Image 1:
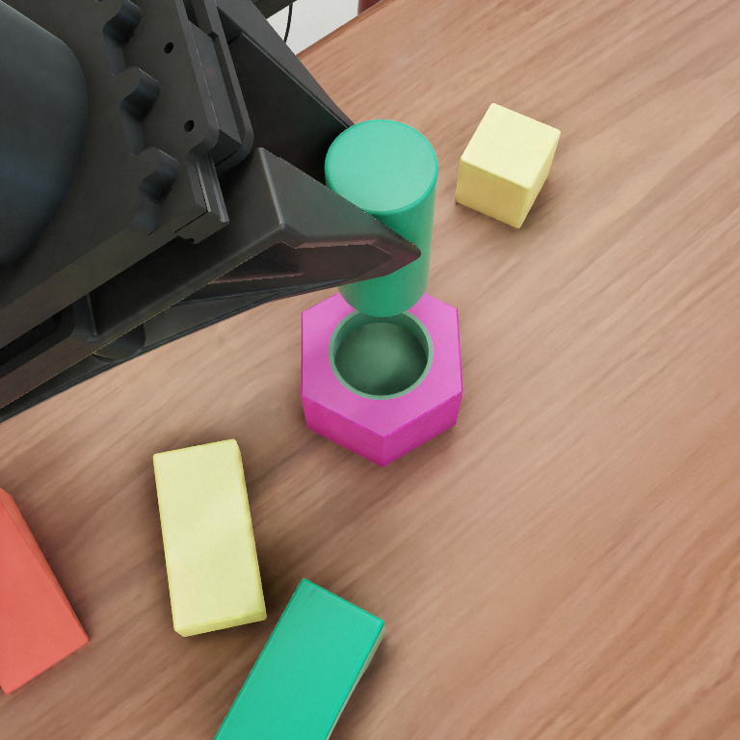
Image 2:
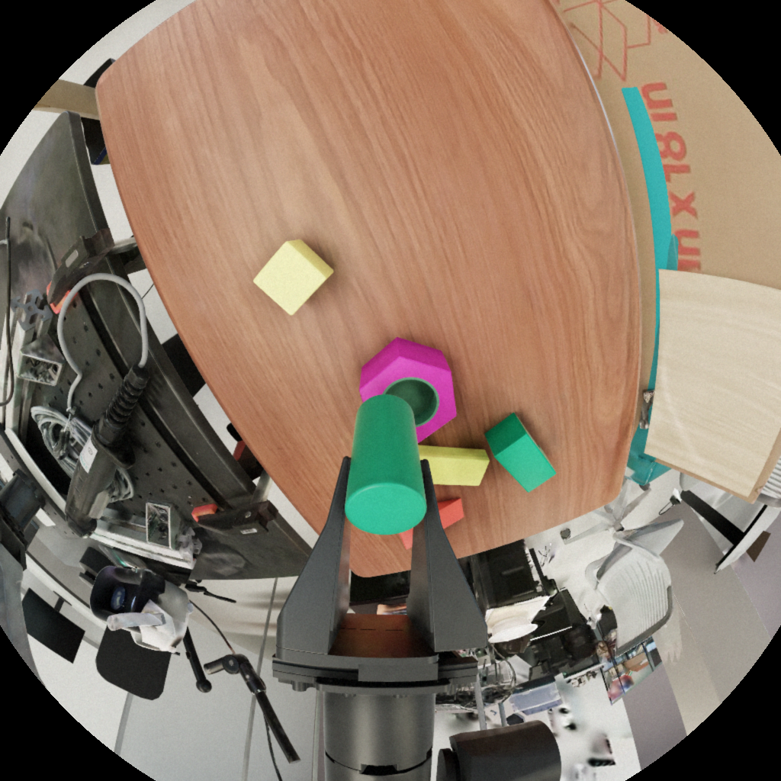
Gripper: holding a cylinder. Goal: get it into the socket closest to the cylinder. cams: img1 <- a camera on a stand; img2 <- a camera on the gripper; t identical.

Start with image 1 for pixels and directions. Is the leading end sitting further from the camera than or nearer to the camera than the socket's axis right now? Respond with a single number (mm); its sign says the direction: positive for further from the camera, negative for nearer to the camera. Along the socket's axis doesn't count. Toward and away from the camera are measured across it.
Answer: 16
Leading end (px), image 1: (382, 276)
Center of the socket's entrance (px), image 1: (380, 351)
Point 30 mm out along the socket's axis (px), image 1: (381, 311)
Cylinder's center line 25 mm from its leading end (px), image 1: (383, 235)
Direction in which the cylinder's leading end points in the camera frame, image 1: [0.00, 0.39, 0.92]
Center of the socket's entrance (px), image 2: (409, 403)
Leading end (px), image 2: (385, 418)
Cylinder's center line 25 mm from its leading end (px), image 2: (385, 449)
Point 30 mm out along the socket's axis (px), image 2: (414, 434)
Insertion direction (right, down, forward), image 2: [-0.03, -0.48, 0.87]
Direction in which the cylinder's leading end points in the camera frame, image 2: [-0.02, -0.47, 0.88]
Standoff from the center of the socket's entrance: 24 mm
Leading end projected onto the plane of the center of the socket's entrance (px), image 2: (384, 396)
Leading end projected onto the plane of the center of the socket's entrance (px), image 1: (381, 308)
